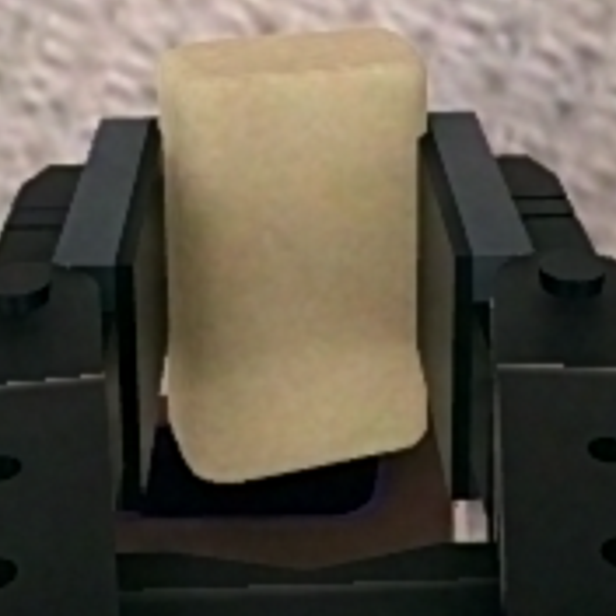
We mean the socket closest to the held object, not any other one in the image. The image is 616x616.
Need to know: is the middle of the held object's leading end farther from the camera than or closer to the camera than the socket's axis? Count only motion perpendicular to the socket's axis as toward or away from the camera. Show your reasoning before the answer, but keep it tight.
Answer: Leading end at (297, 433), socket at (249, 467)
Gap along the axis ≈ 6.2 mm
Pushed straight in, it lands at (301, 487)
Its miss has a component of 24.7 px closer to the camera
Scale that way ≈ 5.29 px/mm
Offset = 24.7 / 5.29 = 4.7 mm
=> Closer
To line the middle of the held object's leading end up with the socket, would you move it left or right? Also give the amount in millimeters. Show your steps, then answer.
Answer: Leading end at (297, 433), socket at (249, 467)
Gap along the axis ≈ 6.2 mm
Pushed straight in, it lands at (301, 487)
Its miss has a component of 50.2 px right
Scale that way ≈ 9.41 px/mm
Offset = 50.2 / 9.41 = 5.3 mm
=> Left, 5.3 mm
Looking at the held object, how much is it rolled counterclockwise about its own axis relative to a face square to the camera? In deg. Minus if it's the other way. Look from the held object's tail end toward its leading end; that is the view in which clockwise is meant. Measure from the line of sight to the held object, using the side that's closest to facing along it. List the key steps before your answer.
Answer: Across its leading end, its midline runs from (177, 454) to (411, 412)
Square to the camera, that would run from (175, 435) to (418, 430)
So it's rolled about 16° counterclockwise
=> 16
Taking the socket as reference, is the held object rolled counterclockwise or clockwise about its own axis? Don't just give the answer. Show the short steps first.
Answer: Across its leading end, its midline runs from (177, 454) to (411, 412)
Matched to the socket, that would run from (177, 427) to (418, 439)
So it's rolled about 23° counterclockwise
=> Counterclockwise
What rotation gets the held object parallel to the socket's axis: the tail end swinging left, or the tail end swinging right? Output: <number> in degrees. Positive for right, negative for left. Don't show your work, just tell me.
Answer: -3
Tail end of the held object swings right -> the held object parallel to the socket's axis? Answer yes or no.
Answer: No
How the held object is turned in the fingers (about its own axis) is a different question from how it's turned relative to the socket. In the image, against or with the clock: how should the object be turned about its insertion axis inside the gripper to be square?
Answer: with the clock
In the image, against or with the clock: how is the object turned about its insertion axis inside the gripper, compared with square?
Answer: against the clock
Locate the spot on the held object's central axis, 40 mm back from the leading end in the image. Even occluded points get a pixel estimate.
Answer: (293, 68)
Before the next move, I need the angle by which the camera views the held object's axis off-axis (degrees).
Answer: 58°
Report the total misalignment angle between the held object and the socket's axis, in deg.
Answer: 4°
